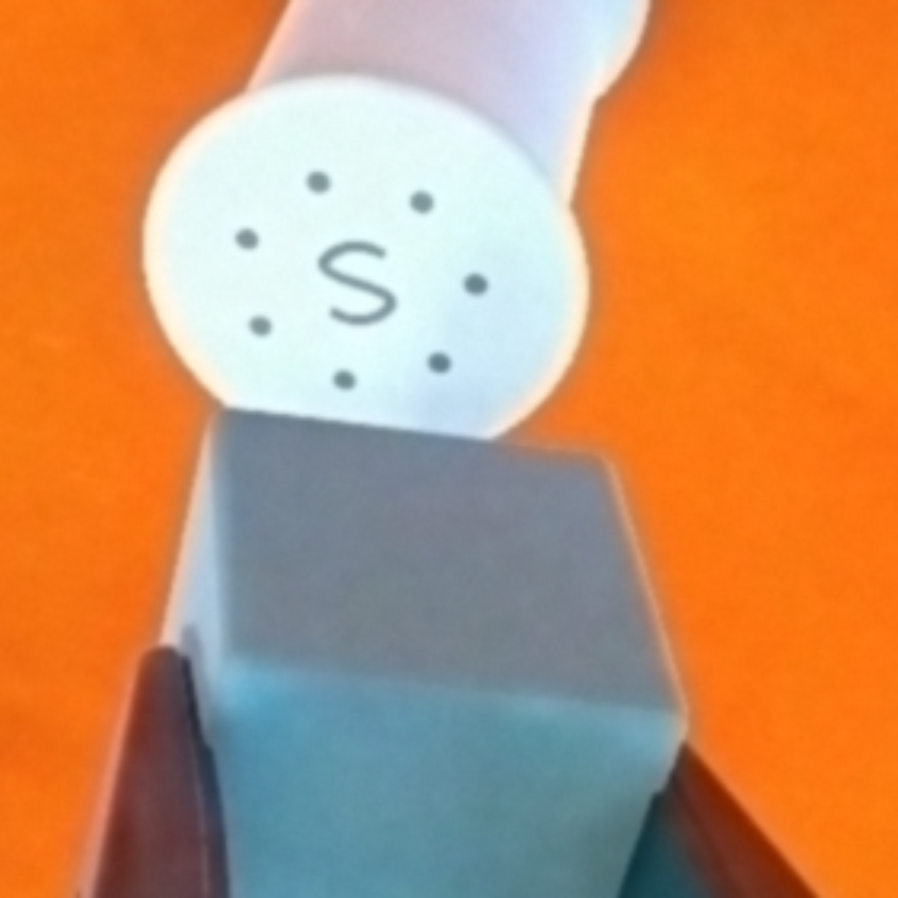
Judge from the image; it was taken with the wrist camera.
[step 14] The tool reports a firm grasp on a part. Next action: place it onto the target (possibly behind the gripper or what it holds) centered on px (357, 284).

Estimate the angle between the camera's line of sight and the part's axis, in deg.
40
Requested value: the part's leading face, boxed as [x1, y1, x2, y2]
[145, 395, 616, 739]
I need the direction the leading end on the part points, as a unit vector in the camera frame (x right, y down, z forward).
[-0.02, -0.53, 0.85]
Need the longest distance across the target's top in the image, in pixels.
453
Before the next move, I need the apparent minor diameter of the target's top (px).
376
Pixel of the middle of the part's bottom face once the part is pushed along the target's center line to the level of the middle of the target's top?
(420, 410)
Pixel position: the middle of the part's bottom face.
(372, 575)
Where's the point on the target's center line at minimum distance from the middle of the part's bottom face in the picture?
(301, 440)
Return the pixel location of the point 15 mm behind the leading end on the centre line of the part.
(398, 751)
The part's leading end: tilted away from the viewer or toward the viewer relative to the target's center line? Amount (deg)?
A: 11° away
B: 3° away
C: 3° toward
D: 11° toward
B
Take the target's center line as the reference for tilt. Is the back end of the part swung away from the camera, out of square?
No
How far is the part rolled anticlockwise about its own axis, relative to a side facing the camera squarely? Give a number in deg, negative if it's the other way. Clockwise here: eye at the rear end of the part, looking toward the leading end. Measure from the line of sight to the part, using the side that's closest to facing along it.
-19
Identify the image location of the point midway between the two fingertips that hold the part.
(358, 696)
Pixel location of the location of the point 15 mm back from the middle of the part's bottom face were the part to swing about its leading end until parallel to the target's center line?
(323, 745)
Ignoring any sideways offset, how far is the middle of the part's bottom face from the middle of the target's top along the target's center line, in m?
0.018 m
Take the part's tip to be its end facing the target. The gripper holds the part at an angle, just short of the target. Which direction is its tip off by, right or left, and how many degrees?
Left, 15 degrees
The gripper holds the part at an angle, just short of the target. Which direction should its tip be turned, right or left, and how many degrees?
Right, 15 degrees
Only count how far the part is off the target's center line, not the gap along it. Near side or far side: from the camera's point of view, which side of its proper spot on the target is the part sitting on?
Far side
